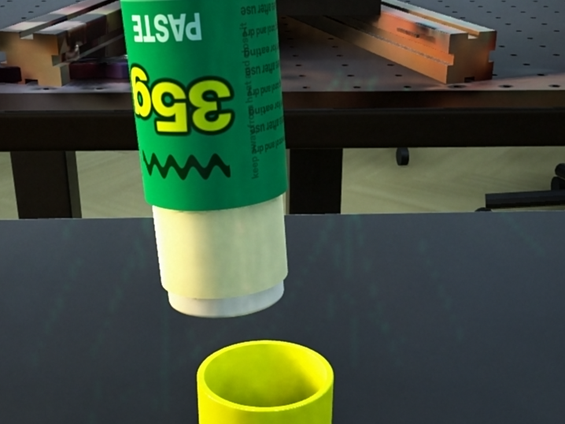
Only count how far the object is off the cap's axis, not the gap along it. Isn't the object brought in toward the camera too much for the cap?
No
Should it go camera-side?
Yes.
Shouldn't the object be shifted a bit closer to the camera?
Yes
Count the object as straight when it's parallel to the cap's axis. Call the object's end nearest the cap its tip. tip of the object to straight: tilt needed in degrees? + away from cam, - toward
+6°
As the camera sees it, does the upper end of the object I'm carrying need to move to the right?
Yes
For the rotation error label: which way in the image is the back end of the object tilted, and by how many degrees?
Left, 4°
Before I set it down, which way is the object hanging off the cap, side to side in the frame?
Left
